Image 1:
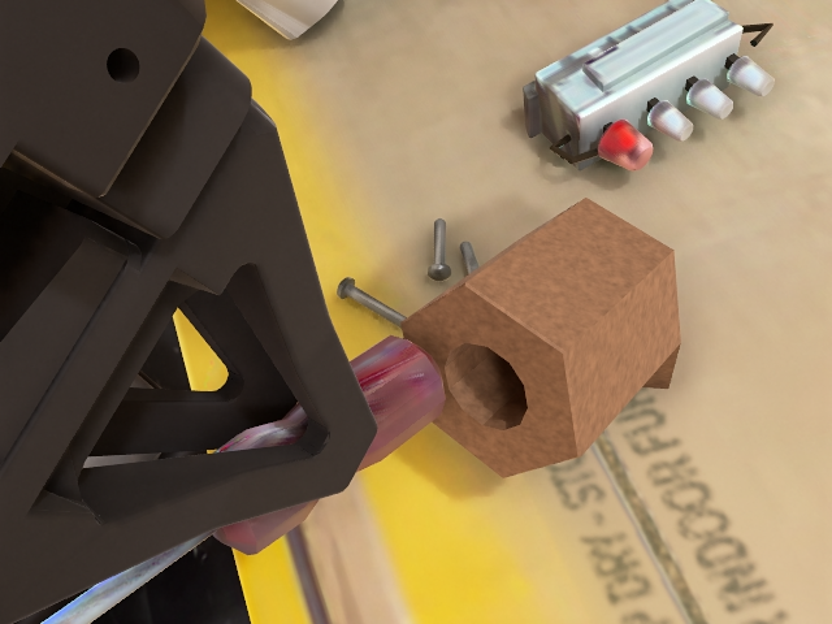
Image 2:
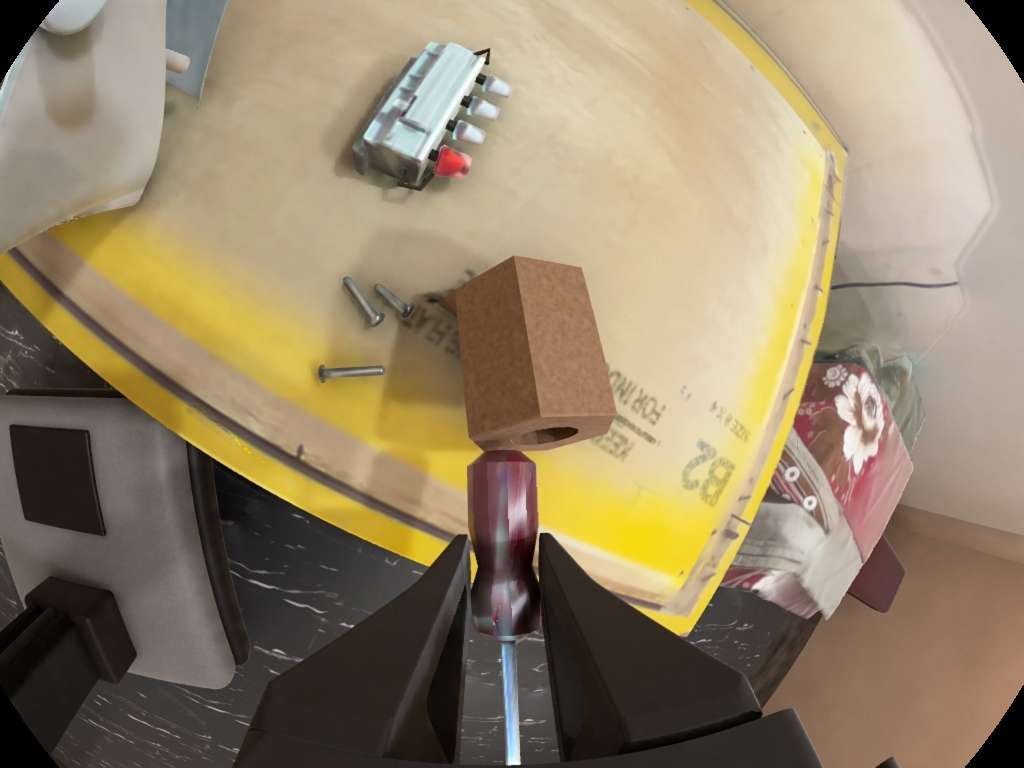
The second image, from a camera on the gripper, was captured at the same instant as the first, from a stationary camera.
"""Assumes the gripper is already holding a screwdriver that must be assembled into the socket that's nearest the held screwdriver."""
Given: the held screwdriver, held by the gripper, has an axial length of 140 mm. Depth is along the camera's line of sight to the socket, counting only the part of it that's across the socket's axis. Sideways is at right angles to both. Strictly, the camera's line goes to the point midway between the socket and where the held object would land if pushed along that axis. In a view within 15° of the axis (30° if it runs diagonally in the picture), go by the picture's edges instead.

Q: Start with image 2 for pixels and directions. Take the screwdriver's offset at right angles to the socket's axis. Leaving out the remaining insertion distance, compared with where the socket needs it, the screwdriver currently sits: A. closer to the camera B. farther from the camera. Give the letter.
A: A

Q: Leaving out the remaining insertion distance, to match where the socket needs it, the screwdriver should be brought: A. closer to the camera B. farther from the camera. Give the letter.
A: B

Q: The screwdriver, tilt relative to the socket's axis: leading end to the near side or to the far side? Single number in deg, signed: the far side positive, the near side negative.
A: -2

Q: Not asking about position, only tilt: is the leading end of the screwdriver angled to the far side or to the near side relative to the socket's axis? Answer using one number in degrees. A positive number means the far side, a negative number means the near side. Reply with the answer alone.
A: -2

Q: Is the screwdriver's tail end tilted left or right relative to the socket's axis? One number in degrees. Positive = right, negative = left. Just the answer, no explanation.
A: -6
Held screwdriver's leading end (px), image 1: (422, 368)
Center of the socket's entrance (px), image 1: (484, 387)
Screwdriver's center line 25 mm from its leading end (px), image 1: (338, 428)
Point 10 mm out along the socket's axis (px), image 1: (457, 411)
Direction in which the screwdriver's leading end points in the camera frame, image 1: [0.69, -0.45, 0.56]
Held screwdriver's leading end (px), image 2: (501, 452)
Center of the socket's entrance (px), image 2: (544, 436)
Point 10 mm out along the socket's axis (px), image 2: (549, 468)
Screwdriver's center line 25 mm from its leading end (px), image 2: (504, 536)
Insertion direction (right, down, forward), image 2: [-0.13, -0.93, 0.35]
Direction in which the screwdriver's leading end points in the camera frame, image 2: [-0.03, -0.95, 0.31]
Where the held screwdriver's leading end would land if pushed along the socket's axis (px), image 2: (500, 440)
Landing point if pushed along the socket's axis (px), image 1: (432, 360)
